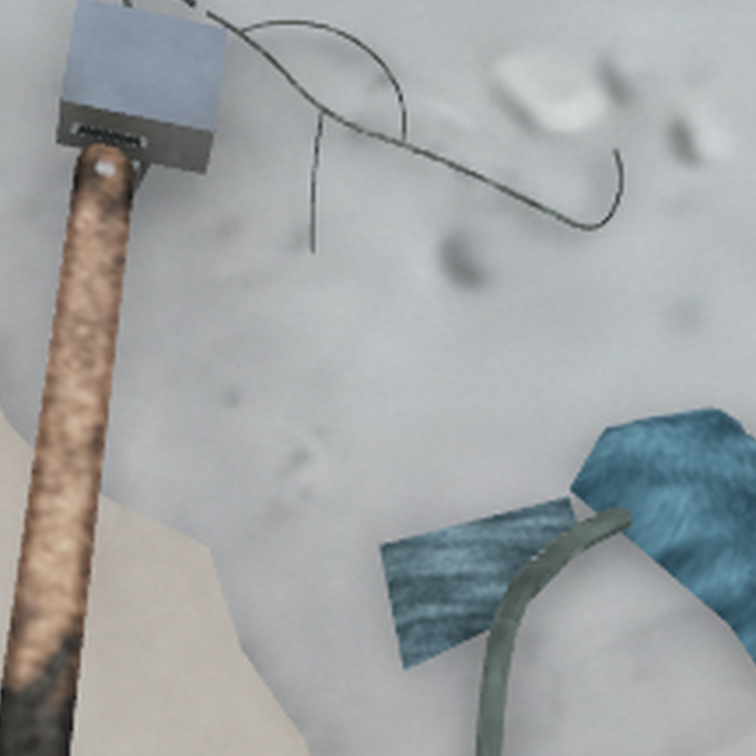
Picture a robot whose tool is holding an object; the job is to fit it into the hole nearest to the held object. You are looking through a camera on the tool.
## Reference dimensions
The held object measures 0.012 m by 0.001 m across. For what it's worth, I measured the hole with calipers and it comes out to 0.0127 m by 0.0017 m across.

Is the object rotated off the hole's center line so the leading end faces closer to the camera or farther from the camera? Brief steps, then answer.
If it were straight, the object would be seen about 39° from end-on
It's seen about 31° from end-on
Its tail end leans 39 - 31 = 8° closer to the camera, so its leading end points farther from the camera
=> farther
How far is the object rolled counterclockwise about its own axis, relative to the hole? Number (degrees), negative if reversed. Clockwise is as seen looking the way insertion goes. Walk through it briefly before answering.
Across its leading end, its midline runs from [88, 144] to [127, 153]
Matched to the hole, that would run from [88, 144] to [127, 152]
So it's rolled about 2° clockwise
=> -2
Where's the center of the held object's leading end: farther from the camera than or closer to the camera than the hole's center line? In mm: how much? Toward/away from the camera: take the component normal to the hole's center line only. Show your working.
Leading end at [108, 148], hole at [109, 135]
Gap along the axis ≈ 1.3 mm
Pushed straight in, it lands at [108, 143]
Its miss has a component of 8.0 px farther from the camera
Scale that way ≈ 4.72 px/mm
Offset = 8.0 / 4.72 = 1.7 mm
=> 1.7 mm farther
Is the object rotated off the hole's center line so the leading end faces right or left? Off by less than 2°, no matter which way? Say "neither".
neither
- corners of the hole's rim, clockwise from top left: [78, 125], [141, 138], [140, 146], [77, 133]
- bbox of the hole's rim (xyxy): [77, 125, 141, 146]
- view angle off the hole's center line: 38°
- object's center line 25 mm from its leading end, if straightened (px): [93, 243]
